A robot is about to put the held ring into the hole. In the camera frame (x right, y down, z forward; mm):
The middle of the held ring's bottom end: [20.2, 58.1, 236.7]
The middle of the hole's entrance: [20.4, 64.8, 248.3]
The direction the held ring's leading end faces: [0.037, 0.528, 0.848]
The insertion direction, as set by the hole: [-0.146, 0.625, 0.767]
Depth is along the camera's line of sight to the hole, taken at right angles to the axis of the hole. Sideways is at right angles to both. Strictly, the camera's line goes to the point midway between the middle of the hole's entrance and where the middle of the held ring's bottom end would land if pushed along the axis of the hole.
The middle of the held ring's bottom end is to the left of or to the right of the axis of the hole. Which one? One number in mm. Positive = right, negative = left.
-0.9

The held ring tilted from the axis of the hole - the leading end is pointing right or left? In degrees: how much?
6 deg right

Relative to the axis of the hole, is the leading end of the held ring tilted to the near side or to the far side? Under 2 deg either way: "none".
Far side

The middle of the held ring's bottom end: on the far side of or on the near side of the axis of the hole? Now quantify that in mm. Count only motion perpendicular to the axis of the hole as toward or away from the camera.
2.9 mm to the near side
